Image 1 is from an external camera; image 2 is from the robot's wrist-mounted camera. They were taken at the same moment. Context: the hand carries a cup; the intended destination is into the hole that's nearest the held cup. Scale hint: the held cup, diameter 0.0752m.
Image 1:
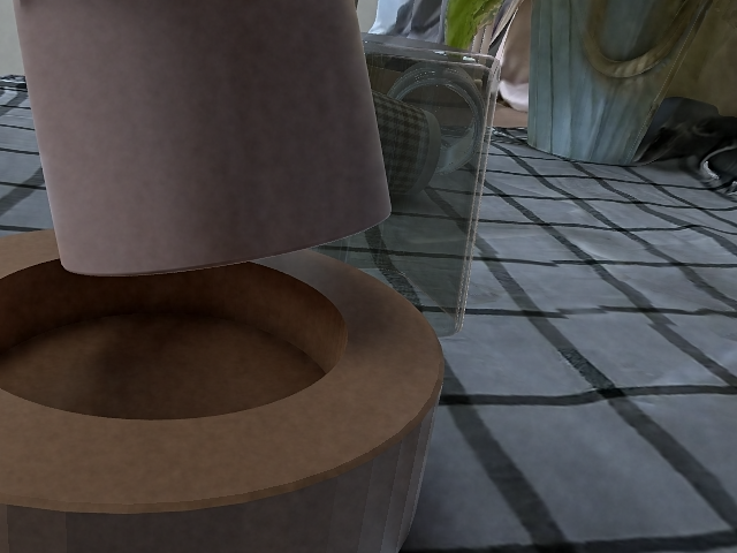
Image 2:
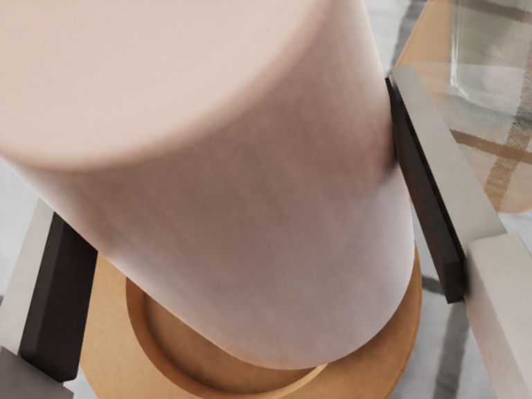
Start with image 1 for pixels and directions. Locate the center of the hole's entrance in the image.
(166, 314)
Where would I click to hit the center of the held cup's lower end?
(233, 233)
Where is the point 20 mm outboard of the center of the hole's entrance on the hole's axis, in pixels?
(170, 227)
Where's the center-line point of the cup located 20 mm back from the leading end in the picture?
(217, 148)
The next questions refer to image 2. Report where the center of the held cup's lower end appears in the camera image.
(290, 245)
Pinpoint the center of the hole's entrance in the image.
(239, 282)
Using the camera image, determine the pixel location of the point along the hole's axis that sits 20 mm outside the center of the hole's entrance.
(230, 280)
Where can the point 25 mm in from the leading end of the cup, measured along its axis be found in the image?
(271, 214)
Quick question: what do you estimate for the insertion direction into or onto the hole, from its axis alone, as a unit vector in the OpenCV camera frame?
[0.08, 0.18, 0.98]
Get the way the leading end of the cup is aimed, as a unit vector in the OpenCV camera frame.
[0.25, 0.42, 0.87]
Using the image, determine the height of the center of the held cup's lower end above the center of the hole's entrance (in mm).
14.0
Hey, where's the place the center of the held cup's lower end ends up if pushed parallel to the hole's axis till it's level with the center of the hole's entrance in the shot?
(292, 249)
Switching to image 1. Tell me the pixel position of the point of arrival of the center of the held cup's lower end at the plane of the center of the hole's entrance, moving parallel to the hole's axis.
(229, 288)
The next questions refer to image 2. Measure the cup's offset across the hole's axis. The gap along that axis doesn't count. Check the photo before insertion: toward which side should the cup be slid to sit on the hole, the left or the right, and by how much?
The left, 18.1 mm
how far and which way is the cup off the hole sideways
18.1 mm right
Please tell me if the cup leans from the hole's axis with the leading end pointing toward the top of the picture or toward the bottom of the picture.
Down
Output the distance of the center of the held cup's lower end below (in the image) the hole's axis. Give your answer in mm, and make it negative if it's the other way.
-10.8
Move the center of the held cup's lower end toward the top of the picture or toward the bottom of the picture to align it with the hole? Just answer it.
Down
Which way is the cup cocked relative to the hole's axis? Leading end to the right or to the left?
Right
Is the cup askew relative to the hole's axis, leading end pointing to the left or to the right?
Right
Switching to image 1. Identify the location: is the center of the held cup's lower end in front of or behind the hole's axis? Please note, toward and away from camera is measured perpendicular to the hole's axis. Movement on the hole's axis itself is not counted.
Behind
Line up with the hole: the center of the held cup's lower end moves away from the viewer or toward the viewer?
Toward
